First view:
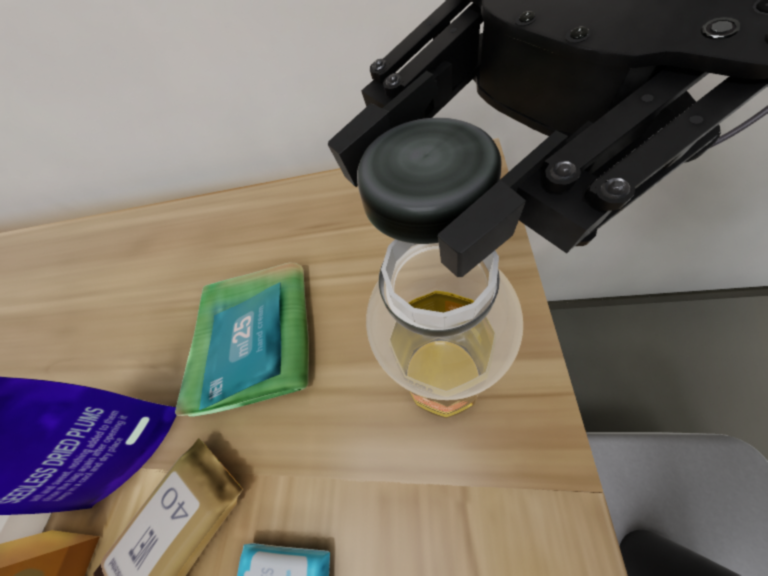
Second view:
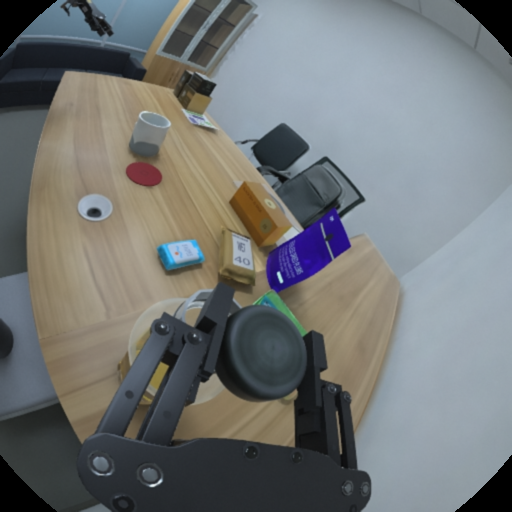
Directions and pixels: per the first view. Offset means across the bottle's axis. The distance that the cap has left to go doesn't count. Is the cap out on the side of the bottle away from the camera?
Yes

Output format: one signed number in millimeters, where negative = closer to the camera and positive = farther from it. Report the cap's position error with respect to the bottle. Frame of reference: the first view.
21.5

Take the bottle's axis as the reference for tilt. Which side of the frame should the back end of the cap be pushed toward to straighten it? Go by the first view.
Left

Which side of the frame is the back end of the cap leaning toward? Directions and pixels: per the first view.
Right

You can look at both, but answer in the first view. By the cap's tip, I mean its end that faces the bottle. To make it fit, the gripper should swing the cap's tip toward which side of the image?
Right

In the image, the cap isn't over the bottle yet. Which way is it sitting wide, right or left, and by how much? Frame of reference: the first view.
Left, 2.2 mm

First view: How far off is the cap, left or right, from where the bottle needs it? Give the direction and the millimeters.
2.2 mm left

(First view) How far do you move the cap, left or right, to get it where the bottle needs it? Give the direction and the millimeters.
2.2 mm right
